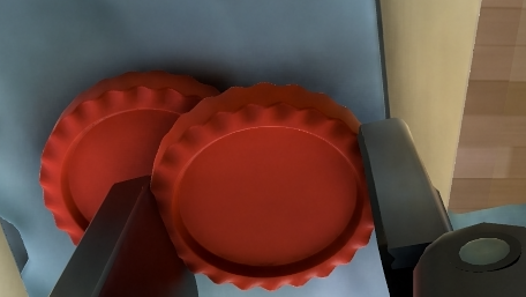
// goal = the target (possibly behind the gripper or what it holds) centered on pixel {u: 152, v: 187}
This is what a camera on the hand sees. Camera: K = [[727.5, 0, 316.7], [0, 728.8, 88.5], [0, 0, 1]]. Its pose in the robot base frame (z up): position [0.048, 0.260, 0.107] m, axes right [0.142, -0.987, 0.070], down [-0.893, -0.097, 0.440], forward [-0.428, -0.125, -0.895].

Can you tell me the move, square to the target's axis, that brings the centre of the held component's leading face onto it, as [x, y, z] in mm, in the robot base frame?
[-4.7, 16.2, 0.0]
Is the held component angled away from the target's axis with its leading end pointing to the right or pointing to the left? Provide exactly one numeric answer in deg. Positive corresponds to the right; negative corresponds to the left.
-2
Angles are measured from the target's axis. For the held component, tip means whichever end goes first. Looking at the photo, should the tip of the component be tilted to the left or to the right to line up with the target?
To the right.
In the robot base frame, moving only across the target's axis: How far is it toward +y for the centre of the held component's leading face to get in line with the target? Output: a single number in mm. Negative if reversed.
16
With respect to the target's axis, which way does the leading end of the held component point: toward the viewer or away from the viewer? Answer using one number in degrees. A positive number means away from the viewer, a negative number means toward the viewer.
-4
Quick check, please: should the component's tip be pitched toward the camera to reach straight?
No
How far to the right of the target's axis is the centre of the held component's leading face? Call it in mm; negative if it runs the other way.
16
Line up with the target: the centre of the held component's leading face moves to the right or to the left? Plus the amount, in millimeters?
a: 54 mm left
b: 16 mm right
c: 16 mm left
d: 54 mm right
c
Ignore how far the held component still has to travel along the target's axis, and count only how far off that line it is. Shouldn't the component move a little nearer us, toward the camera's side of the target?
No
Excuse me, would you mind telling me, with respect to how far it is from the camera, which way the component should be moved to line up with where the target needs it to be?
Farther from the camera
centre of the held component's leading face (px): [267, 178]
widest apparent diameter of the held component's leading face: 225 px
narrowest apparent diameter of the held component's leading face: 180 px
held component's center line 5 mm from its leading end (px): [268, 200]
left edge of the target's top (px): [37, 177]
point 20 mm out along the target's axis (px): [130, 280]
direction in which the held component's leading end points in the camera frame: [-0.09, -0.50, 0.86]
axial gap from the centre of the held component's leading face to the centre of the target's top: 2 mm
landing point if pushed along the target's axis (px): [267, 169]
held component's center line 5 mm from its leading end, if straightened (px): [267, 198]
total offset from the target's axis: 17 mm
